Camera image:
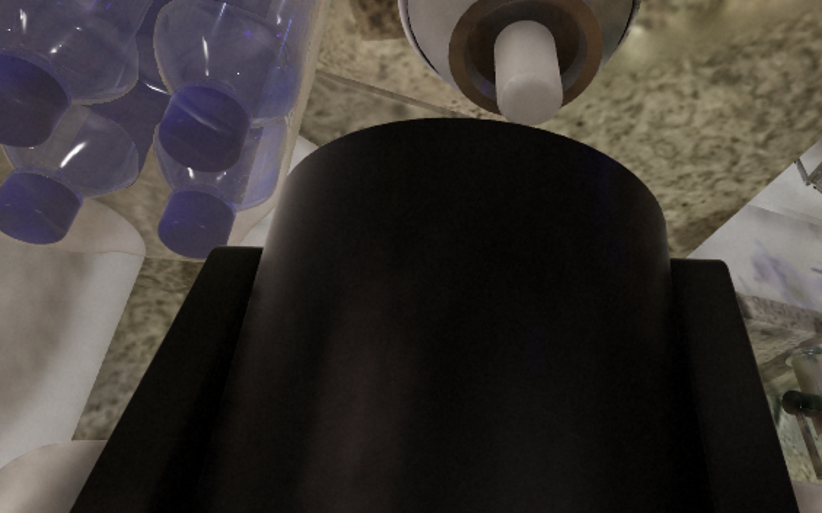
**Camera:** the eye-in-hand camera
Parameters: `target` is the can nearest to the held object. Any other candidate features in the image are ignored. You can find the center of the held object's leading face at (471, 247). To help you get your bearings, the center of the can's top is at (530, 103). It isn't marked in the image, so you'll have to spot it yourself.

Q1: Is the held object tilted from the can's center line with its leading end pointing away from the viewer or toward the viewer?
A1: Toward

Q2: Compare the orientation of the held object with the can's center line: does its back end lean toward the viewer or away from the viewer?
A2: Away

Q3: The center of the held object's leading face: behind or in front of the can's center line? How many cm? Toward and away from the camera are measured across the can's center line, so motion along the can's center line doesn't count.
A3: 0.57 cm in front

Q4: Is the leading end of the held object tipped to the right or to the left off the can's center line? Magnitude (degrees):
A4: 5° right

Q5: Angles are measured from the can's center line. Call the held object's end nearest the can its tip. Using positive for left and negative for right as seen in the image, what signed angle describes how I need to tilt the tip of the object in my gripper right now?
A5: 5°
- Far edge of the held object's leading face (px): (485, 322)
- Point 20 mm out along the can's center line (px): (538, 185)
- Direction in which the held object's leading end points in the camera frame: [0.06, -0.87, 0.48]
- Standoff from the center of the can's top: 3.61 cm
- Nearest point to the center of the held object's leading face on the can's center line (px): (547, 266)
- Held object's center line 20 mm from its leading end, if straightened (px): (472, 382)
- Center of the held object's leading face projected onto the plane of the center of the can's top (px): (469, 81)
